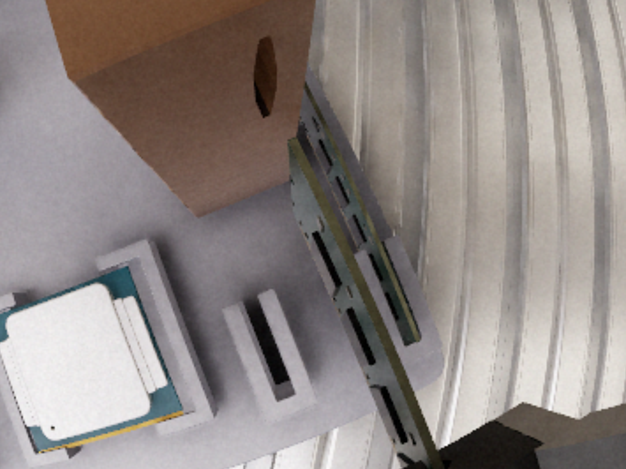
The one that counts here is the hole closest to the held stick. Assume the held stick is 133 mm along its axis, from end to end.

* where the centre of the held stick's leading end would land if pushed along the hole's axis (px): [254, 94]
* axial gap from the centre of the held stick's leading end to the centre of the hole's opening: 15.9 mm
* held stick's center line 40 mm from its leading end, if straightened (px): [389, 413]

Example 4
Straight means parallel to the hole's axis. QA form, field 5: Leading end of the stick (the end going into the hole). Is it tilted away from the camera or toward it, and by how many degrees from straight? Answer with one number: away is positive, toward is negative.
9.4°
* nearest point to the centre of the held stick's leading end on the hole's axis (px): [306, 171]
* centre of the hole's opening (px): [265, 84]

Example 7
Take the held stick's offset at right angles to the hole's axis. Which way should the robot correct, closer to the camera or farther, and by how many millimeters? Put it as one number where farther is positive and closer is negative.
-2.2 mm
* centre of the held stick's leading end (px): [293, 180]
